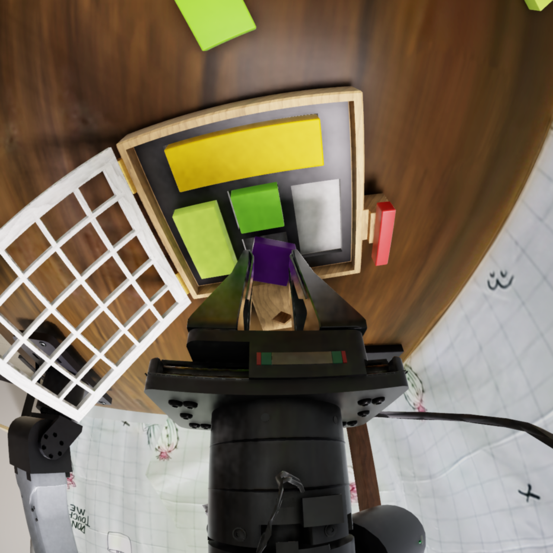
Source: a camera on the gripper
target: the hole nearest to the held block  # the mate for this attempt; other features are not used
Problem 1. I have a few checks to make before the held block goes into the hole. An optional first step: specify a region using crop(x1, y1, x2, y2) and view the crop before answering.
crop(210, 210, 310, 310)
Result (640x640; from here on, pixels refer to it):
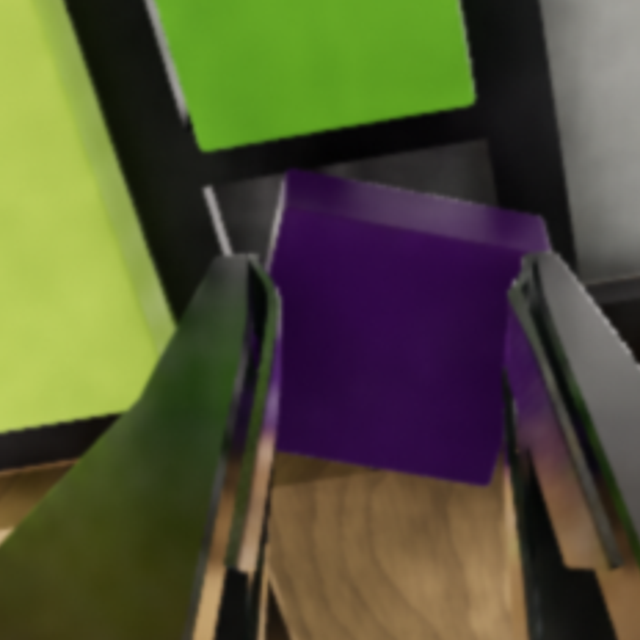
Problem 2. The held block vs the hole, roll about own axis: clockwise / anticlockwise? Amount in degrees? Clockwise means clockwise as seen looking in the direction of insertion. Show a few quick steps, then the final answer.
Across its leading end, its midline runs from (261,283) to (512,328)
Matched to the hole, that would run from (262,329) to (515,283)
So it's rolled about 23° clockwise
Answer: Clockwise, 23°
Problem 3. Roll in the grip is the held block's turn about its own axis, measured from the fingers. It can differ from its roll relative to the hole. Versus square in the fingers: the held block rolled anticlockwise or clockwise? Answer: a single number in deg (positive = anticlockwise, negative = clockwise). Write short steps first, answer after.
Across its leading end, its midline runs from (261,283) to (512,328)
Square in the fingers, that would run from (259,303) to (516,308)
So it's rolled about 10° clockwise
Answer: -10
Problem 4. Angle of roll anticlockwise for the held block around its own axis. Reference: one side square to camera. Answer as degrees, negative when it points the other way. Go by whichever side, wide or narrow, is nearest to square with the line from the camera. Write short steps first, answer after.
Across its leading end, its midline runs from (261,283) to (512,328)
Square to the camera, that would run from (259,314) to (516,298)
So it's rolled about 15° clockwise
Answer: -15
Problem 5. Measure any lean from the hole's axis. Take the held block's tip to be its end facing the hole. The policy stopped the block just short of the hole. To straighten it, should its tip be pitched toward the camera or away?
Its tip should be pitched toward the camera.
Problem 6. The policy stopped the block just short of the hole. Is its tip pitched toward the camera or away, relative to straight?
Its tip is pitched away from the camera.
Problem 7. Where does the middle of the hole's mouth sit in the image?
(369,269)
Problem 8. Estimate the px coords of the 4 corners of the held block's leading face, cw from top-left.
(286,165), (545,214), (482,436), (238,393)
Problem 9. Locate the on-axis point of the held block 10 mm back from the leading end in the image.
(391,350)
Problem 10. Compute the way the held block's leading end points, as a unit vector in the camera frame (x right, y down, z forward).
[-0.04, -0.51, 0.86]
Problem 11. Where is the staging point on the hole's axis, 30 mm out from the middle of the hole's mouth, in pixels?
(383,474)
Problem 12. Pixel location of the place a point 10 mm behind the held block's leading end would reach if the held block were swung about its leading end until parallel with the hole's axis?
(393,371)
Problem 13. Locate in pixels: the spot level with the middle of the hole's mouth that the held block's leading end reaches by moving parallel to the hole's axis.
(385,269)
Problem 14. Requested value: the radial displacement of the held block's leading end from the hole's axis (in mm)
1.7 mm
